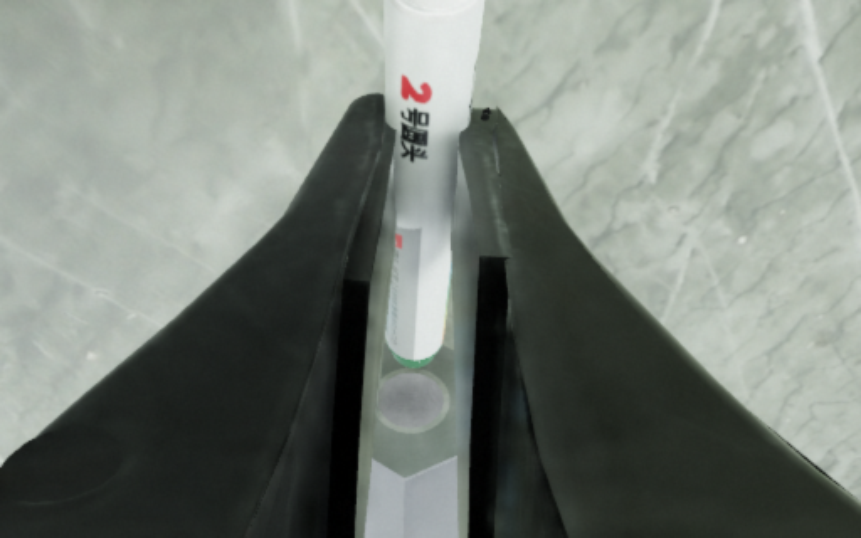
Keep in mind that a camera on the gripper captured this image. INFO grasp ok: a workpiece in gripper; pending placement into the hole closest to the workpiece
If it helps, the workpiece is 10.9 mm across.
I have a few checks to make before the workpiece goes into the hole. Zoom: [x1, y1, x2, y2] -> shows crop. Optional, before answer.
[310, 110, 680, 480]
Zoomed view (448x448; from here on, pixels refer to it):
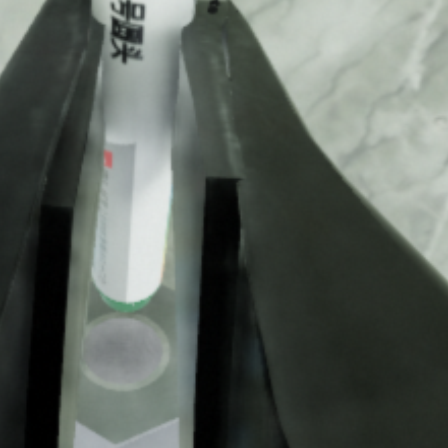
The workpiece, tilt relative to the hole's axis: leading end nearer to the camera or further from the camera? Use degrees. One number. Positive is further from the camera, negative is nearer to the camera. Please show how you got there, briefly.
If it were straight, the workpiece would be seen about 37° from end-on
It's seen about 21° from end-on
Its rear end leans 37 - 21 = 16° nearer to the camera, so its leading end points further from the camera
Answer: 16
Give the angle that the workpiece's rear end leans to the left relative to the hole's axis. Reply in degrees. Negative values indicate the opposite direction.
0
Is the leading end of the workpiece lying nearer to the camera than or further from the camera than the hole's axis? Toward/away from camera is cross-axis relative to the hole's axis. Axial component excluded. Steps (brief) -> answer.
Leading end at (126, 287), hole at (122, 350)
Gap along the axis ≈ 7.2 mm
Pushed straight in, it lands at (125, 313)
Its miss has a component of 36.9 px further from the camera
Scale that way ≈ 5.04 px/mm
Offset = 36.9 / 5.04 = 7.3 mm
Answer: Further
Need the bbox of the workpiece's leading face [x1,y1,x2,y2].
[99, 261, 154, 313]
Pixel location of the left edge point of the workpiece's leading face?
(98, 286)
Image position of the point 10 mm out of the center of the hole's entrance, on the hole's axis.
(123, 313)
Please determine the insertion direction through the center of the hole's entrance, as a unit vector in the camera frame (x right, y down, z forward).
[-0.03, 0.67, 0.74]
